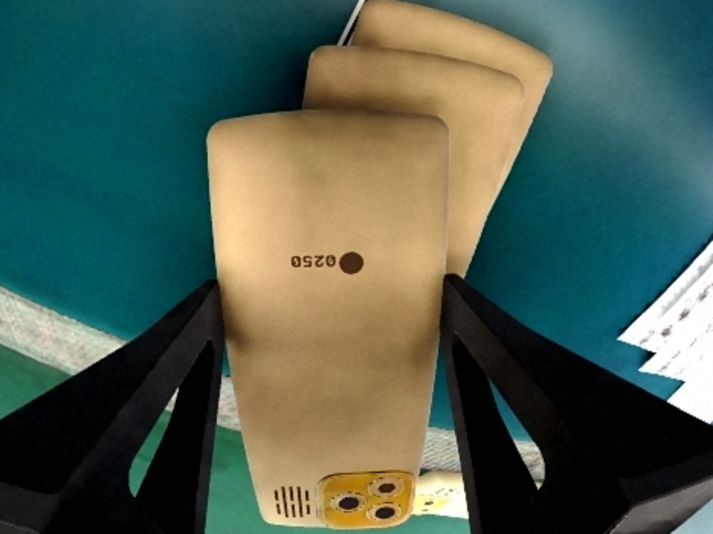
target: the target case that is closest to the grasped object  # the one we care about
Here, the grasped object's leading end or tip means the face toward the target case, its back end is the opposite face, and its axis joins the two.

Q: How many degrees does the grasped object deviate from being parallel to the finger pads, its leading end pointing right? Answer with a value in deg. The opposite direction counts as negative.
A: -0.3
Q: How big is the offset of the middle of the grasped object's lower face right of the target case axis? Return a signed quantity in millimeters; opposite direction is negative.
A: -14
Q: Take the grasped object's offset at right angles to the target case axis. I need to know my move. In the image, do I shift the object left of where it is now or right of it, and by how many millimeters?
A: Right of it, 14 mm
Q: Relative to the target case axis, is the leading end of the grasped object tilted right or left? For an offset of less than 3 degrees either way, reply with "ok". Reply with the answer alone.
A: ok
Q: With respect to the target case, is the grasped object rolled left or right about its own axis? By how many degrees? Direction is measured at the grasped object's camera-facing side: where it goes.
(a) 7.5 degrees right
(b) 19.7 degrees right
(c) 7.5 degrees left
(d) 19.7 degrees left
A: c
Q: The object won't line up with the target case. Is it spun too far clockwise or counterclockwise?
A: It's spun 7.5° too far counterclockwise.
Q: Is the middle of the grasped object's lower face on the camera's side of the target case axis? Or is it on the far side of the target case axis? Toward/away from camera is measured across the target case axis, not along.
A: Far side
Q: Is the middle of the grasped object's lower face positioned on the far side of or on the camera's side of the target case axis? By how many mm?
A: Far side, 7 mm
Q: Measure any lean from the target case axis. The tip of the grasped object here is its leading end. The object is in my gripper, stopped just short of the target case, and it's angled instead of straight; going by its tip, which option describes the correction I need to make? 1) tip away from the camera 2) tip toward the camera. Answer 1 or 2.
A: 2
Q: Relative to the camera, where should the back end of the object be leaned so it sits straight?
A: Away from the camera
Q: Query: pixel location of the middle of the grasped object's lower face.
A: [333, 367]
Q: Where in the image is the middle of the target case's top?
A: [379, 292]
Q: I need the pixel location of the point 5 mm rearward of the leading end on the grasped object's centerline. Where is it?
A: [333, 378]
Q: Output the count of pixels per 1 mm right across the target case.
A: 3.4
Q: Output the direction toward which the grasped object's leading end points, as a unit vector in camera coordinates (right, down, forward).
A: [-0.02, -0.27, 0.96]
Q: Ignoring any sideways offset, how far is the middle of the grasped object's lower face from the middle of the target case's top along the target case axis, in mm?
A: 21 mm
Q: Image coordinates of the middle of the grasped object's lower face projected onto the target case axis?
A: [386, 348]
